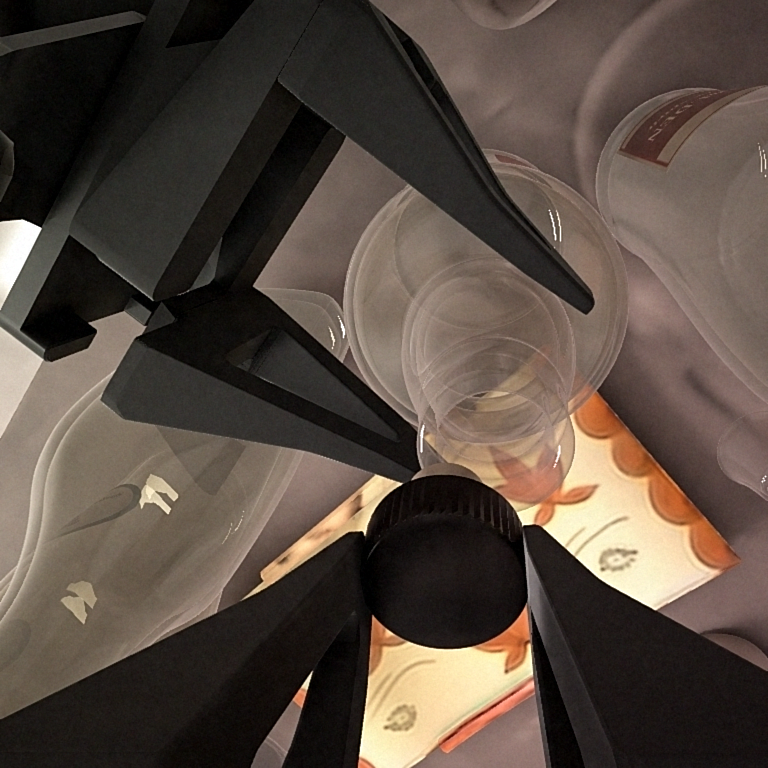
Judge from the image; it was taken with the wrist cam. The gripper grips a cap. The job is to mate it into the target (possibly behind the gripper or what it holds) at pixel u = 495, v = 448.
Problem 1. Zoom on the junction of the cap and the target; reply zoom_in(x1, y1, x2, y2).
zoom_in(250, 330, 580, 660)
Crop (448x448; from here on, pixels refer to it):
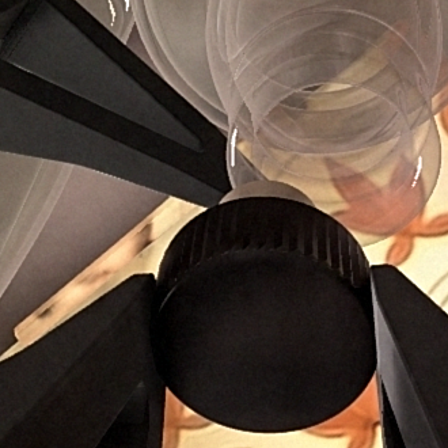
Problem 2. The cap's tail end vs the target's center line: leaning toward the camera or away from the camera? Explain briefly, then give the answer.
If it were straight, the cap would be seen about 29° from end-on
It's seen about 33° from end-on
Its tail end leans 33 - 29 = 4° away from the camera, so its leading end points toward the camera
So: Away
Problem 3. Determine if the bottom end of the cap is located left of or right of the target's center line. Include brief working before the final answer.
Leading end at (266,222), target at (333,160)
Gap along the axis ≈ 1.1 mm
Pushed straight in, it lands at (267,219)
Its miss has a component of 66.9 px left
Scale that way ≈ 7.07 px/mm
Offset = 66.9 / 7.07 = 9.5 mm
So: Left
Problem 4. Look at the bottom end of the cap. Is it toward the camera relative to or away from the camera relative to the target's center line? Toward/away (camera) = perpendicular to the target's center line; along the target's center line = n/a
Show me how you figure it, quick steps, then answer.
Leading end at (266,222), target at (333,160)
Gap along the axis ≈ 1.1 mm
Pushed straight in, it lands at (267,219)
Its miss has a component of 58.1 px away from the camera
Scale that way ≈ 6.28 px/mm
Offset = 58.1 / 6.28 = 9.3 mm
So: Away
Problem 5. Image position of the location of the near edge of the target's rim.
(332,84)
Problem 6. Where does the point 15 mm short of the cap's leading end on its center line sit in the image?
(264,286)
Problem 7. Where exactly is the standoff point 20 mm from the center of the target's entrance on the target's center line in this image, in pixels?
(339,232)
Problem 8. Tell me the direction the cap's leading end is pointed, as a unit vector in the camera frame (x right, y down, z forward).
[0.09, -0.42, 0.90]
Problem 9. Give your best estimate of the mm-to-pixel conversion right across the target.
7.2
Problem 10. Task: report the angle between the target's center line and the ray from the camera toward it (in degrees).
26 deg
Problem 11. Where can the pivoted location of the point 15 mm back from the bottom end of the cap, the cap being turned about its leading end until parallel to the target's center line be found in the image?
(264,279)
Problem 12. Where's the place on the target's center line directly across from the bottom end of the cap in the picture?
(333,164)
